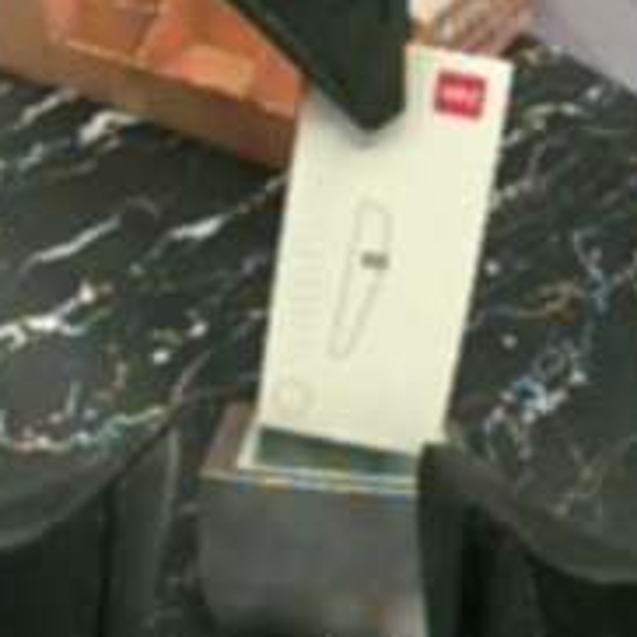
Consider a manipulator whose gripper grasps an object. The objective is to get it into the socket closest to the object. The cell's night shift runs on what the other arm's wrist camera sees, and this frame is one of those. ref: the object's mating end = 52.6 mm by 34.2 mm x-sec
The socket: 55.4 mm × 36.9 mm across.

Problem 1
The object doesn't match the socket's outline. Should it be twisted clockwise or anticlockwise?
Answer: anticlockwise
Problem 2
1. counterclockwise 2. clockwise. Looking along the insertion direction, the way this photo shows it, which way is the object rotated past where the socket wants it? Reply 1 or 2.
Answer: 2
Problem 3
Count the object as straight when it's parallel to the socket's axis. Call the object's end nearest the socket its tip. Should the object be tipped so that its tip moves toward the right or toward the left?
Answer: Its tip should move toward the right.
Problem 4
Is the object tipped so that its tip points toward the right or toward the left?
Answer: Its tip points toward the left.
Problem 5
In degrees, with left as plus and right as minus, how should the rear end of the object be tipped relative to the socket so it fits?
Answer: +3°
